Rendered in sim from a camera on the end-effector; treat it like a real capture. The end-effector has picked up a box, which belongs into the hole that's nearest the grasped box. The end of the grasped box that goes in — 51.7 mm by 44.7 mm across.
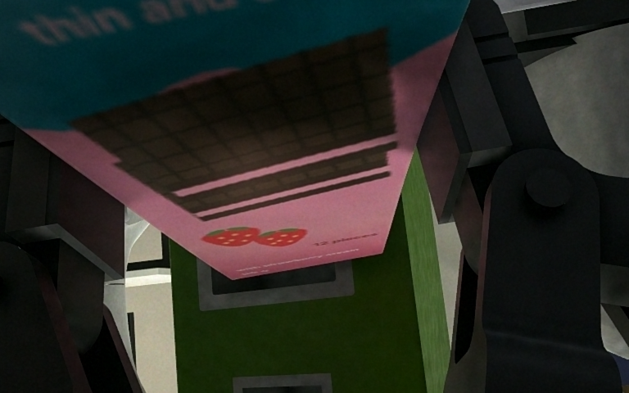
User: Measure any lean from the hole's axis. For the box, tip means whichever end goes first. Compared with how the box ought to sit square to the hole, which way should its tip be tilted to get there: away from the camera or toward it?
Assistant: Toward it
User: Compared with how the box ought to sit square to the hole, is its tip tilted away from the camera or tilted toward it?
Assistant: Away from the camera
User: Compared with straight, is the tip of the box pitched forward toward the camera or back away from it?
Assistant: The tip is pitched back away from the camera.
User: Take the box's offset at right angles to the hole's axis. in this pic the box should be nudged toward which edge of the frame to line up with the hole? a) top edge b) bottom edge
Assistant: b
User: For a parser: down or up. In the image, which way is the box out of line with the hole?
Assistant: up
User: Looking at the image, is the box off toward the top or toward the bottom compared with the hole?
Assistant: It's off toward the top of the image.
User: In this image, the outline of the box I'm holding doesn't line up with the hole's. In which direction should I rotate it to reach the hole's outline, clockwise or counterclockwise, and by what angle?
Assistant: Clockwise, 5°.
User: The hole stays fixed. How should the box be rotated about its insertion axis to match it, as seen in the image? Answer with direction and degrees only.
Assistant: clockwise 5 degrees
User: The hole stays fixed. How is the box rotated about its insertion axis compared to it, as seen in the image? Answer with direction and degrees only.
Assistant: counterclockwise 5 degrees
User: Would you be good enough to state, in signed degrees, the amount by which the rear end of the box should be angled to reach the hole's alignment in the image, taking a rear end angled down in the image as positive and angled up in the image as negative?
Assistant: +12°
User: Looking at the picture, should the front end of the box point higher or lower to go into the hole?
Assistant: higher
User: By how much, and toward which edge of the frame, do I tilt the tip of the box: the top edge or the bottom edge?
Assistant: 12° toward the top edge
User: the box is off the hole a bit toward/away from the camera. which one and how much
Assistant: toward, 18.4 mm
